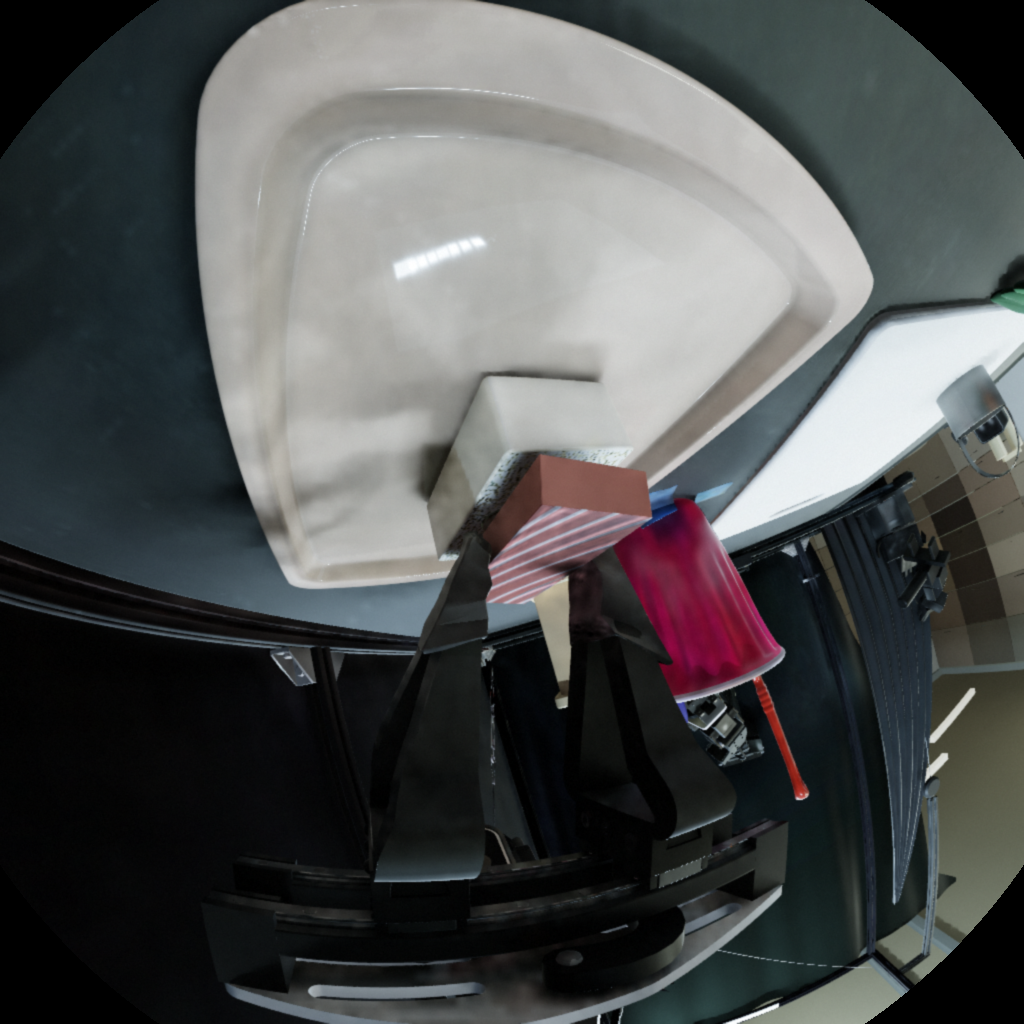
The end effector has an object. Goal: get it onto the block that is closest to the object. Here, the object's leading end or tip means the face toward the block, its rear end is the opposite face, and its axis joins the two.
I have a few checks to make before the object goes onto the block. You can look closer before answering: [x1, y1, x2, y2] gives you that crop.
[270, 250, 720, 700]
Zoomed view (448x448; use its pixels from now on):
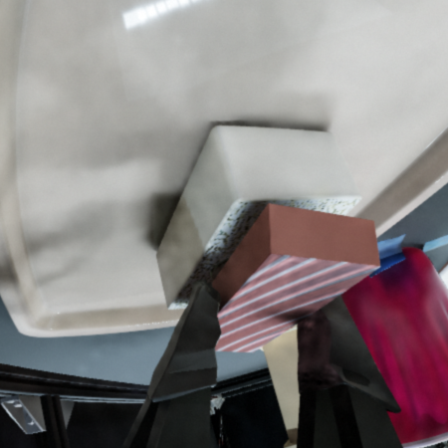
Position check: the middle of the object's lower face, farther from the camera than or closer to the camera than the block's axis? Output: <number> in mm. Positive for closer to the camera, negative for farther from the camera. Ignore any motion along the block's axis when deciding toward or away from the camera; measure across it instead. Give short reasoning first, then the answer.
Leading end at (257, 282), block at (250, 266)
Gap along the axis ≈ 7.9 mm
Pushed straight on, it lands at (249, 256)
Its miss has a component of 9.1 px closer to the camera
Scale that way ≈ 1.18 px/mm
Offset = 9.1 / 1.18 = 7.7 mm
=> 7.7
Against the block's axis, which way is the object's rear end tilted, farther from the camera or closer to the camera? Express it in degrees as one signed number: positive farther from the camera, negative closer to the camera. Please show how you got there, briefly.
If it were straight, the object would be seen about 73° from end-on
It's seen about 68° from end-on
Its rear end leans 73 - 68 = 5° closer to the camera, so its leading end points farther from the camera
=> -5
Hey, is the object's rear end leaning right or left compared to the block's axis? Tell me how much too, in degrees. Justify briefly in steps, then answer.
Leading end at (257, 282)
10 mm back along its center line: (259, 317)
If it were straight, that would be at (267, 317)
The difference has a component of 8.4 px left
At about 3.77 px/mm, that's 8.4 / 3.77 = 2.2 mm
Its rear end leans asin(2.2 / 10) = 13° that way, so its leading end points right
=> 13 degrees left
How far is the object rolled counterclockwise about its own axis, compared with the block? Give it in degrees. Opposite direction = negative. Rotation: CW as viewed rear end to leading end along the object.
4
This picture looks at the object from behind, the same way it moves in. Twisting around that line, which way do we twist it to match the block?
Clockwise.
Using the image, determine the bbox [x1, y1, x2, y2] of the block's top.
[164, 200, 367, 313]
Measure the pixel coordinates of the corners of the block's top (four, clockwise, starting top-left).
(239, 202), (367, 200), (255, 300), (164, 313)
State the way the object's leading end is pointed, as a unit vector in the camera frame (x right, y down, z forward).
[-0.03, -0.91, 0.42]
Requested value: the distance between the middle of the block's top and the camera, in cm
12.6 cm
